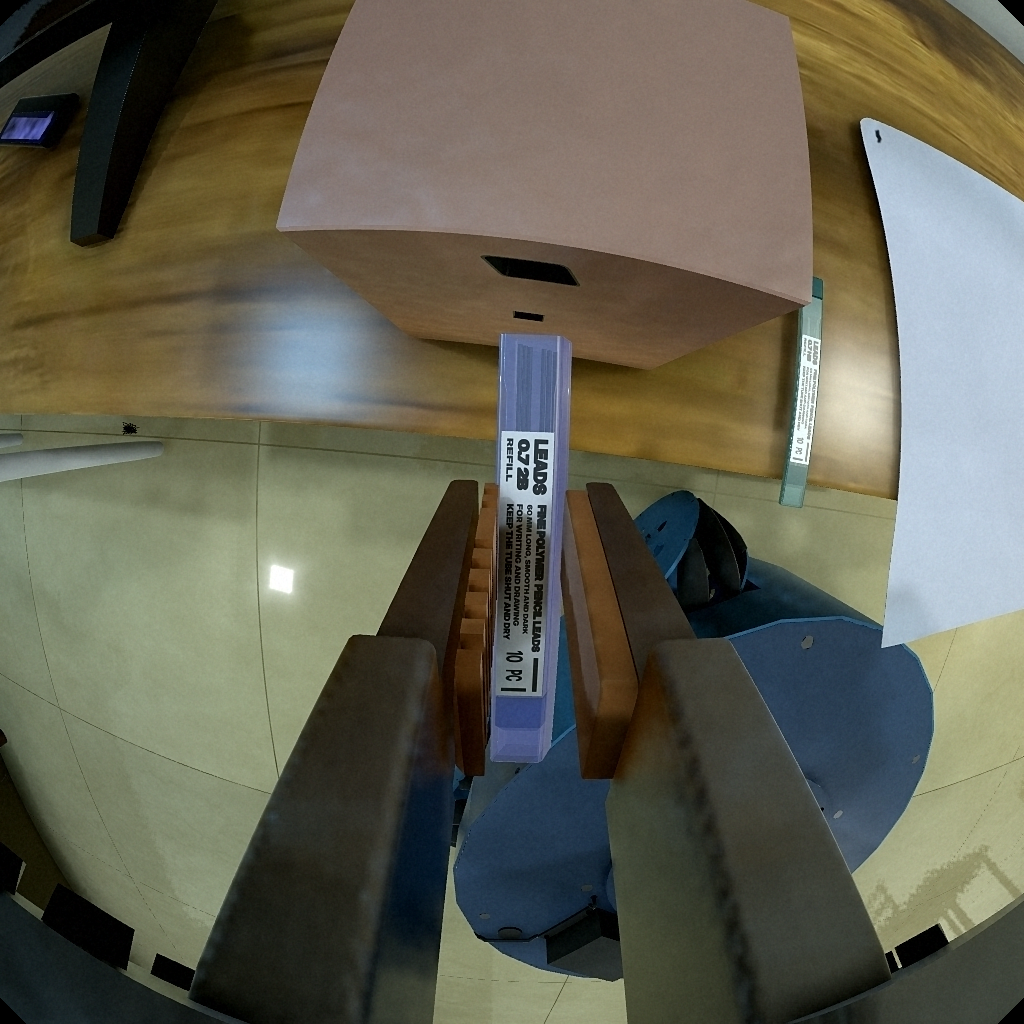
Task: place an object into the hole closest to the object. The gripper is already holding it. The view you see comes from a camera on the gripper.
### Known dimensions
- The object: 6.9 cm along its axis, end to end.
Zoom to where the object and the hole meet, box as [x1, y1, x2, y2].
[310, 250, 710, 650]
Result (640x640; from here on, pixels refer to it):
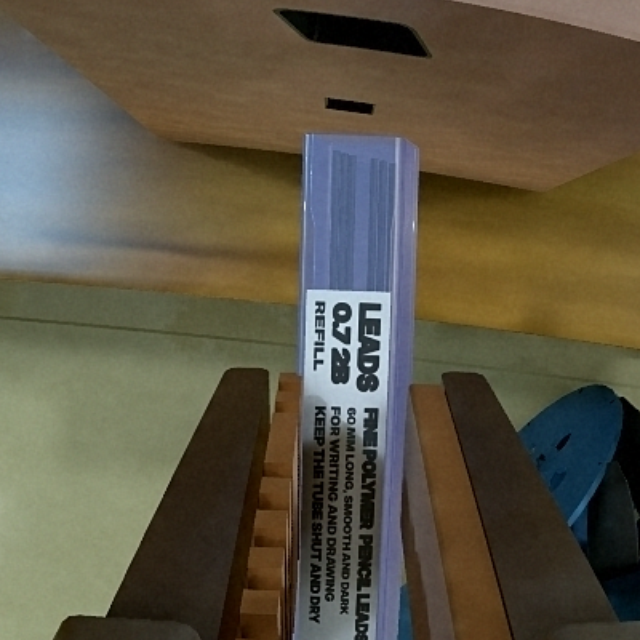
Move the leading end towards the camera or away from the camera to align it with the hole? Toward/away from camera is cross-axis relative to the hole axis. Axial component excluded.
towards
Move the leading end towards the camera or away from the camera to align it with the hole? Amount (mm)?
2.0 mm towards
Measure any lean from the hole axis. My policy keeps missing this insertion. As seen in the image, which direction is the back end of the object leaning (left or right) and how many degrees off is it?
Right, 6 degrees
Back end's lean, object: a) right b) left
a
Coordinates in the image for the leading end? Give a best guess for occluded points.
(363, 139)
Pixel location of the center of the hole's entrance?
(356, 33)
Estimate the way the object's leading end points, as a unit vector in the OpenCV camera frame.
[0.03, -0.99, -0.16]
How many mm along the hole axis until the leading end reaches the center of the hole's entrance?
9.5 mm
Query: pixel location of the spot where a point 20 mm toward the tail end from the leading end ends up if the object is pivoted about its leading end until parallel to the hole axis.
(333, 356)
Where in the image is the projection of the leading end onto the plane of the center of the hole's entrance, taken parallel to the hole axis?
(376, 42)
